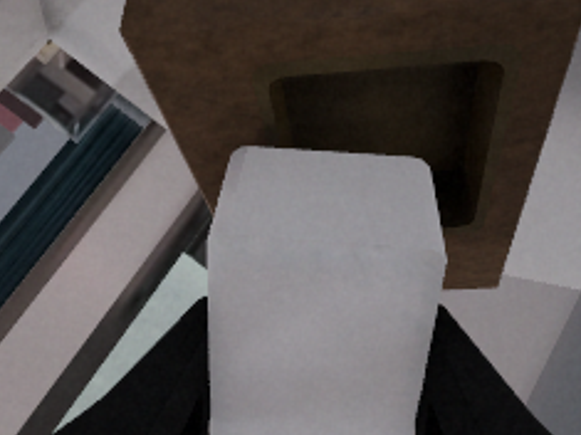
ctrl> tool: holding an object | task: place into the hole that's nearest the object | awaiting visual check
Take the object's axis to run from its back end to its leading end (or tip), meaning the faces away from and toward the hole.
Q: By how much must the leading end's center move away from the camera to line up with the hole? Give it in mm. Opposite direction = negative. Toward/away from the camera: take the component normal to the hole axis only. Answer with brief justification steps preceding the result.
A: Leading end at [318, 268], hole at [383, 166]
Gap along the axis ≈ 14.3 mm
Pushed straight in, it lands at [317, 198]
Its miss has a component of 28.9 px away from the camera
Scale that way ≈ 2.61 px/mm
Offset = 28.9 / 2.61 = 11.1 mm
Answer: -11.1

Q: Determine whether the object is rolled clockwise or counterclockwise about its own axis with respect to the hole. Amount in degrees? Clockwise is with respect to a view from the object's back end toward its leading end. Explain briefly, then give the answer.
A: Across its leading end, its midline runs from [227, 261] to [411, 276]
Matched to the hole, that would run from [228, 271] to [412, 266]
So it's rolled about 8° clockwise
Answer: Clockwise, 8°

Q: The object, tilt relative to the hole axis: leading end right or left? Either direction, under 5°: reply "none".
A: none

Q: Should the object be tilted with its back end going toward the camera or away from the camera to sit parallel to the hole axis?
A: Away

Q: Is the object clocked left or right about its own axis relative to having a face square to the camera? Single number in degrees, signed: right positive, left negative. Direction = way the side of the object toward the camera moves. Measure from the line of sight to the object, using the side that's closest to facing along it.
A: 0
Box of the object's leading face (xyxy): [224, 140, 431, 373]
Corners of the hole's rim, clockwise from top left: [257, 78], [506, 58], [472, 228], [302, 237]
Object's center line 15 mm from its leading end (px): [315, 335]
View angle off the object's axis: 44°
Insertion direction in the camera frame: [0.01, -0.80, 0.60]
